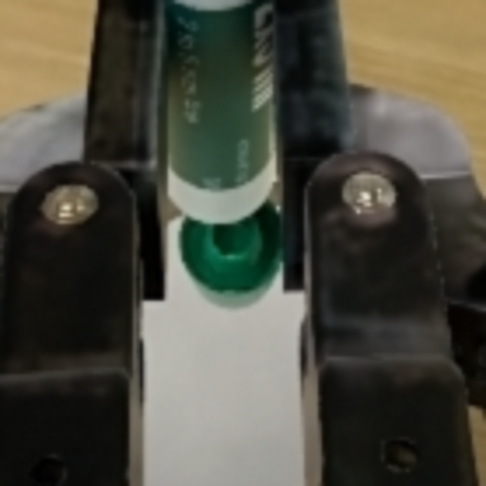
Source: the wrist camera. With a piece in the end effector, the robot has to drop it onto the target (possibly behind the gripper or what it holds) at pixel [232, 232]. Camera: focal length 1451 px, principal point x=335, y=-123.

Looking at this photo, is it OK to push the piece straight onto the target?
Not yet. Tilt the piece's top 3° down in the image, pivoting on its lower end. Move the piece 2.4 mm right and 6.8 mm down in the image. Then push it straight on.
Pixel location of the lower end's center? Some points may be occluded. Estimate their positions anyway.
x=219, y=170
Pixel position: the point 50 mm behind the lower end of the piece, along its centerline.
x=216, y=53
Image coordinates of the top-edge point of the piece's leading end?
x=221, y=117
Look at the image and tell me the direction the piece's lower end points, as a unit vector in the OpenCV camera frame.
[-0.06, 0.49, 0.87]
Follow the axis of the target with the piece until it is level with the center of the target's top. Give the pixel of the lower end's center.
x=220, y=192
